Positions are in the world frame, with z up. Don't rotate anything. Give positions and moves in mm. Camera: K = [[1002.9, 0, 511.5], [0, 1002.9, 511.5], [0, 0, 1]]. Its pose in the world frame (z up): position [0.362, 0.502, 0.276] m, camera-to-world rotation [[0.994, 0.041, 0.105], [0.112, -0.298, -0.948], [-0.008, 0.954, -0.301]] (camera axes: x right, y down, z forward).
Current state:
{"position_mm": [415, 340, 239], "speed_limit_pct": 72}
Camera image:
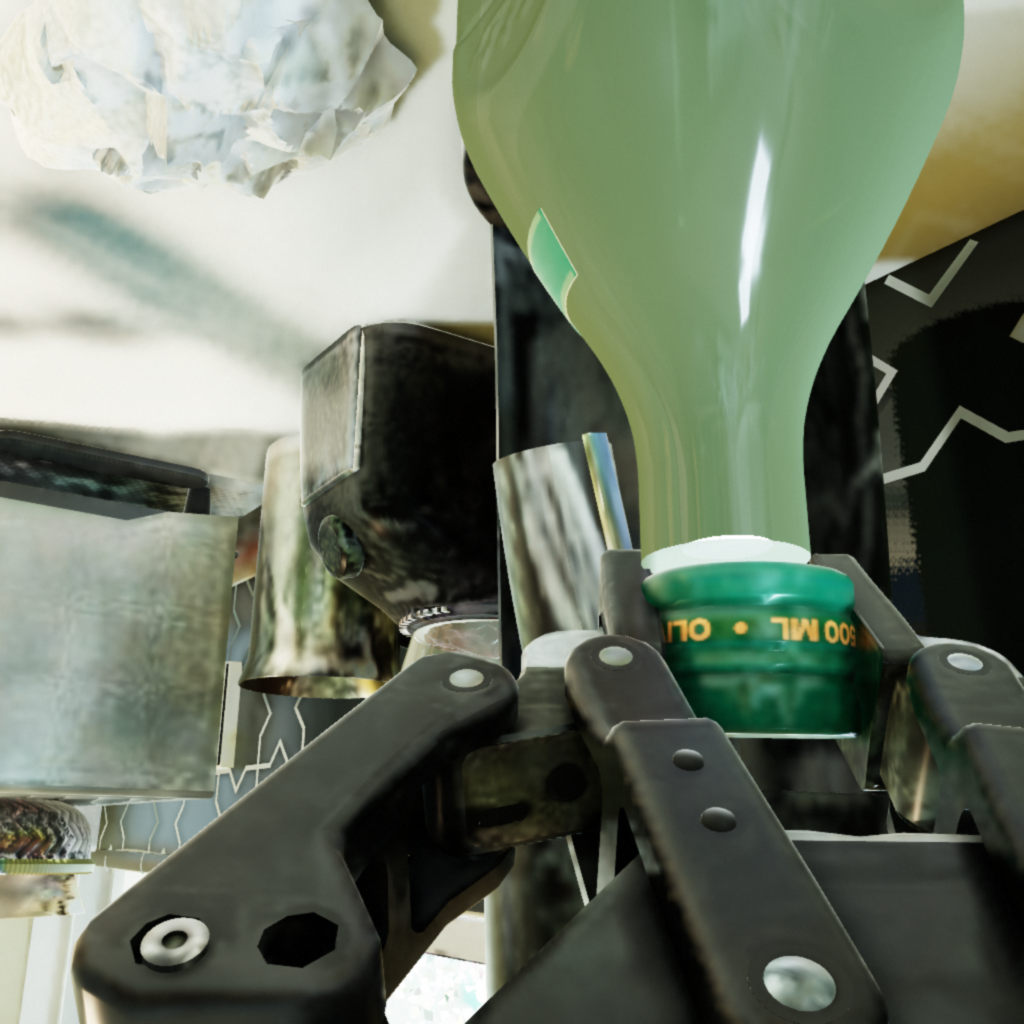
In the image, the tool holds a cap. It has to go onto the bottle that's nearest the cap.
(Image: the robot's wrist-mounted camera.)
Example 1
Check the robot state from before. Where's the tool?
[415, 340, 239]
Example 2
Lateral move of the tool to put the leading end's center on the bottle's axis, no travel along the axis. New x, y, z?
[412, 339, 239]
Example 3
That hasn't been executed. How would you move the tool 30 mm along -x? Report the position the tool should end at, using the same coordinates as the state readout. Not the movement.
[385, 340, 239]
